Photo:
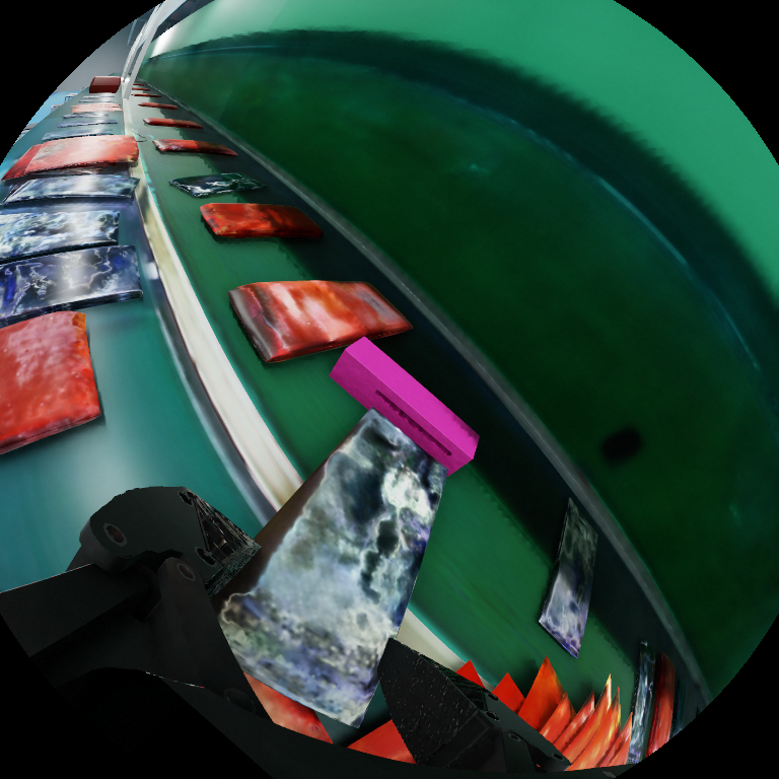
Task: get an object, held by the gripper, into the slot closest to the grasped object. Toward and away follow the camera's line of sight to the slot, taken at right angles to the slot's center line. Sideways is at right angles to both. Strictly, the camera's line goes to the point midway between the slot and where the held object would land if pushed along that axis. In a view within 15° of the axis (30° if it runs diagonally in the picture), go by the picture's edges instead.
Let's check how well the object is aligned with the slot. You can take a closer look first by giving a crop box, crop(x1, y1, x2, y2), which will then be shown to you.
crop(80, 200, 560, 680)
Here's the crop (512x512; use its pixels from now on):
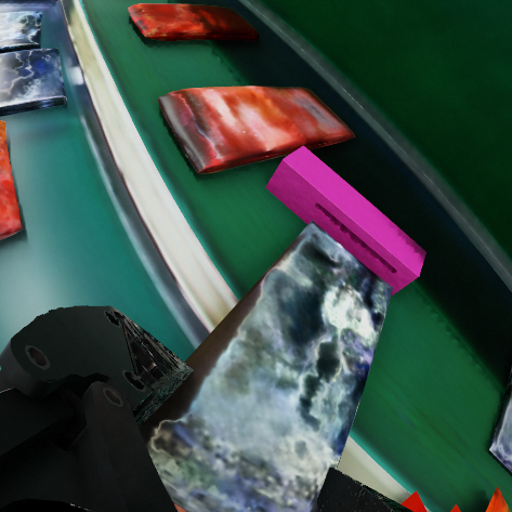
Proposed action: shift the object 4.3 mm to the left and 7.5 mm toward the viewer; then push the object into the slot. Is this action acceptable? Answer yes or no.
No. Swing the object's rear end 2 degrees to the left and 9 degrees away from the viewer, pivoting on its leading end. Then make that move, and slide it straight in.
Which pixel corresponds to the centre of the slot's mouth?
(356, 239)
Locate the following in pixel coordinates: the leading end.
(352, 255)
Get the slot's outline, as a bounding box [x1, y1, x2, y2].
[315, 203, 395, 272]
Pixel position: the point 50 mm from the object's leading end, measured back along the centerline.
(332, 294)
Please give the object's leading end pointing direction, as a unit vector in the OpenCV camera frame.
[0.30, -0.34, 0.89]
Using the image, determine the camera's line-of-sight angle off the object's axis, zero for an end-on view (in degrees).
33 degrees
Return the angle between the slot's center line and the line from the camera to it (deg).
39 degrees
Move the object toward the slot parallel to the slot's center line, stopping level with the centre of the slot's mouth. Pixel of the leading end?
(356, 248)
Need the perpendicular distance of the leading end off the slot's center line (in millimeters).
8.6 mm
